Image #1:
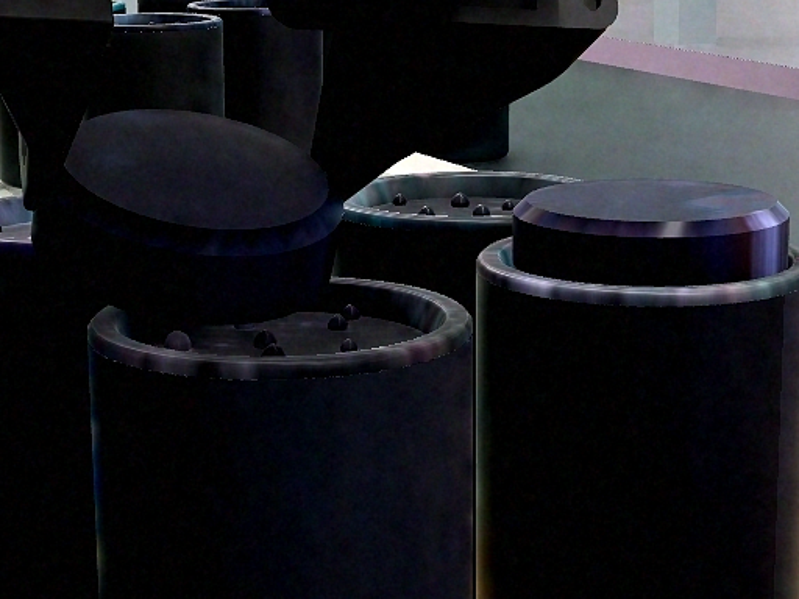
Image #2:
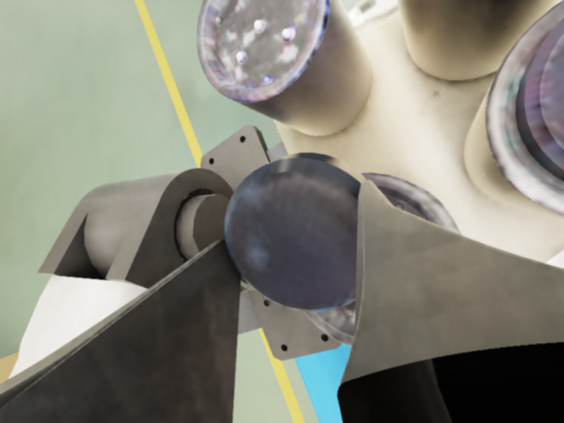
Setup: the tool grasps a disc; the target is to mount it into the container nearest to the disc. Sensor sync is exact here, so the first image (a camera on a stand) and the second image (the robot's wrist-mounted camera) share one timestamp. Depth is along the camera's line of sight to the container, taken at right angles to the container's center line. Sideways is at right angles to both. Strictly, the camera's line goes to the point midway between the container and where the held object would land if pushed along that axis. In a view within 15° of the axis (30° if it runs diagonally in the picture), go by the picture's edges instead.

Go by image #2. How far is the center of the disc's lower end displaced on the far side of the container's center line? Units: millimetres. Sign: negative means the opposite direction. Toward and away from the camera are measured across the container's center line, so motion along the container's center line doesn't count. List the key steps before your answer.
Image #2: leading end at (307, 226), container at (362, 263)
Image #1: leading end at (182, 248), container at (280, 315)
Let g be the gap along the axis, d the offset away from image #2's camera, and s the offset downward in image #2
s ≈ -22.3 mm
In image #2 it looks 5.7 mm out along the axis: 0.31 g + 0.91 d + 0.28 s = 5.7
In image #1 it looks 13.2 mm out along the axis: 0.97 g - 0.1 d - 0.2 s = 13.2
Solving: g = 10.0 mm, d = 9.7 mm
Answer: 9.7
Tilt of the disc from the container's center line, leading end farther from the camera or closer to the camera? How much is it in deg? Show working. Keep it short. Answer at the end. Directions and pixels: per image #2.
Leading end at (307, 226)
10 mm back along its center line: (302, 236)
If it were straight, that would be at (296, 229)
The difference has a component of 1.1 px closer to the camera
At about 2.47 px/mm, that's 1.1 / 2.47 = 0.4 mm
Its rear end leans asin(0.4 / 10) = 2° that way, so its leading end points farther from the camera
Answer: Farther, 2°
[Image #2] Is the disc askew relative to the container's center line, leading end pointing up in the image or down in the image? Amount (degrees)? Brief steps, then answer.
Leading end at (307, 226)
10 mm back along its center line: (302, 236)
If it were straight, that would be at (296, 229)
The difference has a component of 8.7 px down in the image
At about 2.73 px/mm, that's 8.7 / 2.73 = 3.2 mm
Its rear end leans asin(3.2 / 10) = 19° that way, so its leading end points up in the image
Answer: Up, 19°
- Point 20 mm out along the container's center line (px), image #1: (278, 210)
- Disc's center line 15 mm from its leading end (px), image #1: (193, 179)
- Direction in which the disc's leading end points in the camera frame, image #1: [-0.19, 0.87, 0.46]
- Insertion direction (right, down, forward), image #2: [0.47, -0.05, 0.88]
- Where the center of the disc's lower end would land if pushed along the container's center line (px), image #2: (316, 224)
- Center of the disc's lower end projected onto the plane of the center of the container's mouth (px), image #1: (184, 298)
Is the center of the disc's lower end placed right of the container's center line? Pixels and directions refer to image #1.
No
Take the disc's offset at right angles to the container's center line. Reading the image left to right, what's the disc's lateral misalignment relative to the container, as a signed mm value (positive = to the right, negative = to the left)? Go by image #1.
-18.3 mm
